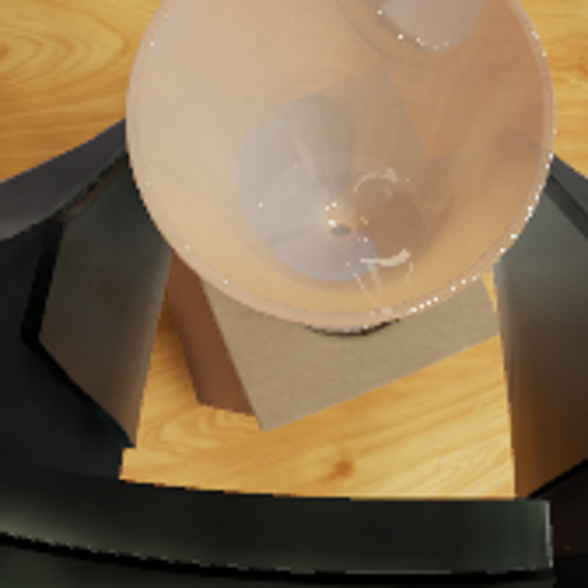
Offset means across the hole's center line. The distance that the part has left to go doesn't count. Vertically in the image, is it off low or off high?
High
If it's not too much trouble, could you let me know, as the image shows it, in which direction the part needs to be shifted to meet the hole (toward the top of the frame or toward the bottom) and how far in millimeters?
Toward the bottom of the frame, 3.1 mm
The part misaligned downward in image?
No
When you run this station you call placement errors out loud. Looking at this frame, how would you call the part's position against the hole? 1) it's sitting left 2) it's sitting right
1
